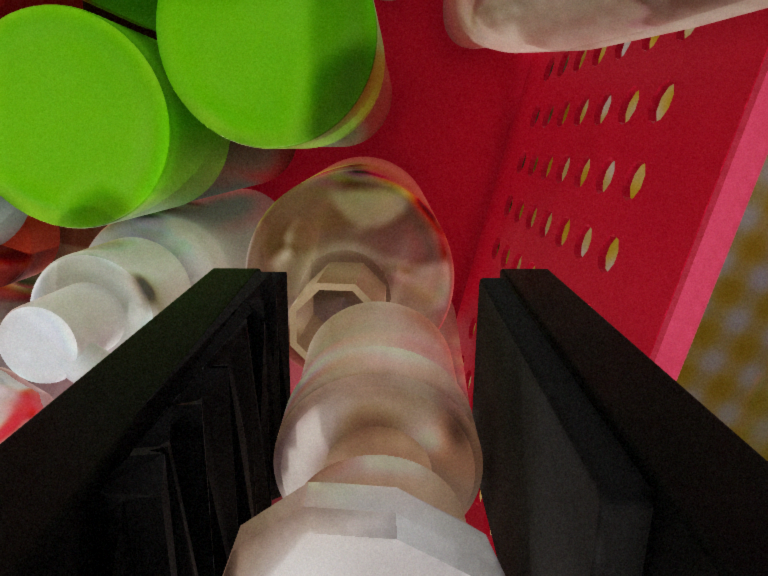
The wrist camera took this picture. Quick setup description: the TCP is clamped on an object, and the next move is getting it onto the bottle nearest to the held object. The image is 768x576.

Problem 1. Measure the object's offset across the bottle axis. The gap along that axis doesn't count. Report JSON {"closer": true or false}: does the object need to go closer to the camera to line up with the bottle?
{"closer": false}
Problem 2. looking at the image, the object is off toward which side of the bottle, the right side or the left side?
the right side
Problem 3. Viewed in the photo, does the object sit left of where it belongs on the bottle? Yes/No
No
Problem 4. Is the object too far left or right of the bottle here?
right
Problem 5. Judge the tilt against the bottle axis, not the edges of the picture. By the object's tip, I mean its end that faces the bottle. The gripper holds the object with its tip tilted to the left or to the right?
The tip is tilted to the left.
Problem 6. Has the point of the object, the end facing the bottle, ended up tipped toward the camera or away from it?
Toward the camera
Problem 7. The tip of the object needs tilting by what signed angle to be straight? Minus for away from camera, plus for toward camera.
-4°
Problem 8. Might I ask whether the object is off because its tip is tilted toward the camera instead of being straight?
Yes
